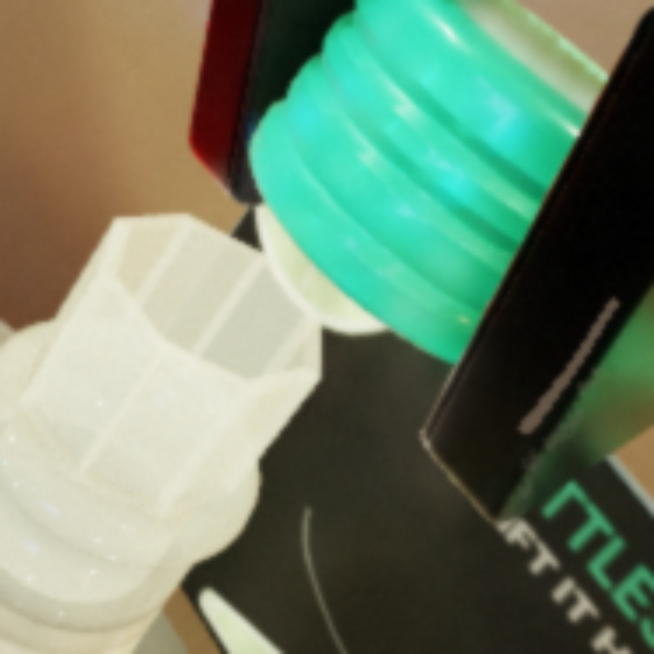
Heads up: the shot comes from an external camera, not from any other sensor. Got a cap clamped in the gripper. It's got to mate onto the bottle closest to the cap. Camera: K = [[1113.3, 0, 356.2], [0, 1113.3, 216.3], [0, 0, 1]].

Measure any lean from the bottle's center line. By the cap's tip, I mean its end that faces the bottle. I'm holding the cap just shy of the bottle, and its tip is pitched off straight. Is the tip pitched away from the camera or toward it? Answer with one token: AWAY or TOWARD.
TOWARD
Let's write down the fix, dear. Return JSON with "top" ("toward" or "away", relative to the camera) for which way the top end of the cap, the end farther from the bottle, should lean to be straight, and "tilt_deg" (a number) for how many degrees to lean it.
{"top": "toward", "tilt_deg": 5}
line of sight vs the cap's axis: 70 degrees
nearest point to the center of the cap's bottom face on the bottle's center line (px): [306, 166]
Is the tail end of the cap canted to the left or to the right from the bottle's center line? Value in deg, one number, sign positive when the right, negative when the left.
3
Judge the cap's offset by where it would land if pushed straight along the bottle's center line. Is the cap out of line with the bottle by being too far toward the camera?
Yes
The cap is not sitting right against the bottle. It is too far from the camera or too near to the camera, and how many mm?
Too near to the camera, by 2.9 mm.
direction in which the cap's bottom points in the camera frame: [-0.58, 0.74, 0.34]
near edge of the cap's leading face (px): [360, 317]
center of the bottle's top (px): [217, 297]
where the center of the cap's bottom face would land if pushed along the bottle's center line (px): [296, 379]
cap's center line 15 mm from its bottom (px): [529, 85]
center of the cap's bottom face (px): [394, 249]
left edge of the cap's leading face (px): [251, 137]
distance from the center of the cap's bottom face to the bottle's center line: 9.1 mm
